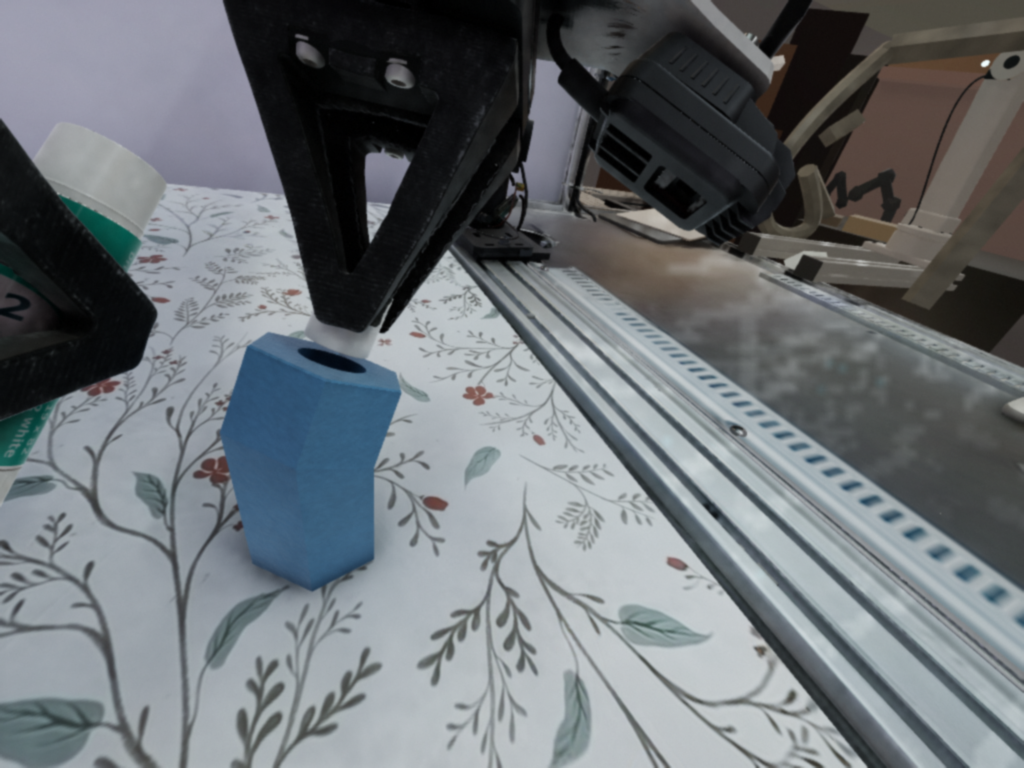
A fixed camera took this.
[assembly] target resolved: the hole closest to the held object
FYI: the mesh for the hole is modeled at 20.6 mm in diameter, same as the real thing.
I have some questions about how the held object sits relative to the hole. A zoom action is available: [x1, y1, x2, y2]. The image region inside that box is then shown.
[260, 280, 410, 430]
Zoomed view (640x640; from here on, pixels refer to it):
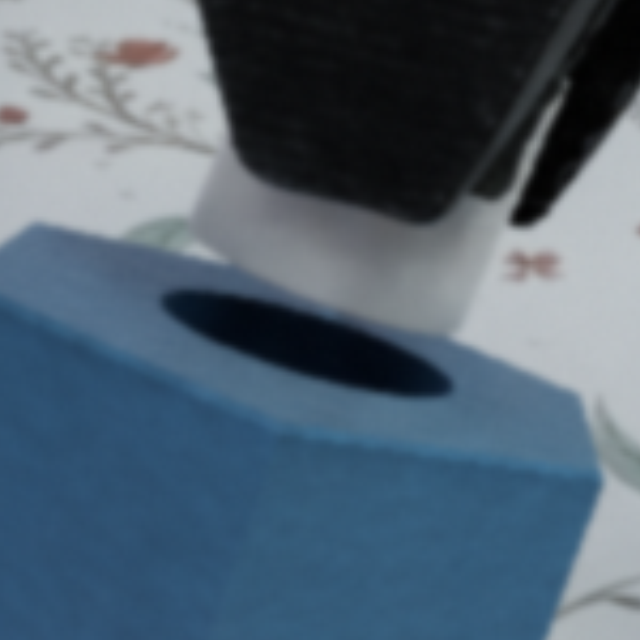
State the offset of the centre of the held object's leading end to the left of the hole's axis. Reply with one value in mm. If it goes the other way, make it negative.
0.4
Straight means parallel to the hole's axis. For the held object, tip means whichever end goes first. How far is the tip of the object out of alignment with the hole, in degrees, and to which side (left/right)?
3.5 degrees, left
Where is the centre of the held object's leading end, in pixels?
(328, 278)
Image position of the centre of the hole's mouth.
(311, 343)
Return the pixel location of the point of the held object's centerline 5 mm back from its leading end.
(354, 215)
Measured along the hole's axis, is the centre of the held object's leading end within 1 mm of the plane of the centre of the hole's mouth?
no
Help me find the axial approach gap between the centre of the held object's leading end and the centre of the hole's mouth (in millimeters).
4.9 mm
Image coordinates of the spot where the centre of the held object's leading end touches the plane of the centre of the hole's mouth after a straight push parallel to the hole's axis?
(306, 341)
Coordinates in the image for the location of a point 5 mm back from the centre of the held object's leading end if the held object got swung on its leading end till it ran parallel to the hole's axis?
(350, 213)
